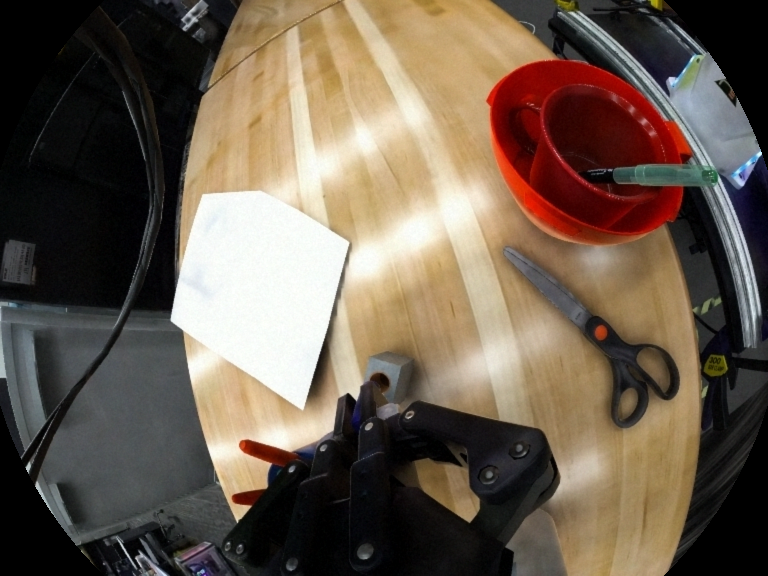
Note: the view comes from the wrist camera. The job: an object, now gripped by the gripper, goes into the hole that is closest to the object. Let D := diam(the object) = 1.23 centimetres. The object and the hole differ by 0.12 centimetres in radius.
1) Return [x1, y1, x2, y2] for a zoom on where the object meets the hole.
[320, 350, 420, 450]
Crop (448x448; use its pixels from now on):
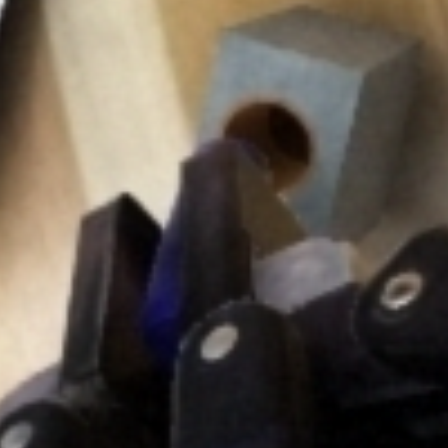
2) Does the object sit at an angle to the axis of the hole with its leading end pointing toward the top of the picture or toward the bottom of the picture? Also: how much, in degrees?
Can't tell exactly from this view: probably between 32 degrees up and 1 degree down. I'd look again from closer, or from another side.
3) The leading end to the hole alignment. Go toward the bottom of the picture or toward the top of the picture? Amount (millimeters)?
Up, 0.6 mm
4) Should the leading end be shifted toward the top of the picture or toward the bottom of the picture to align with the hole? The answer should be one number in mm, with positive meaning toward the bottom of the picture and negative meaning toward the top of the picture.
-0.6
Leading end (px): (228, 174)
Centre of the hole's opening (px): (266, 148)
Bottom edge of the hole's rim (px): (266, 193)
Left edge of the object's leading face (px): (185, 175)
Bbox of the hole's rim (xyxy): [222, 102, 311, 193]
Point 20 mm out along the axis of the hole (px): (215, 177)
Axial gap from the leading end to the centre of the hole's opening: 15.8 mm
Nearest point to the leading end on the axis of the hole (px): (227, 170)
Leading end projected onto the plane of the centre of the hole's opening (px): (267, 151)
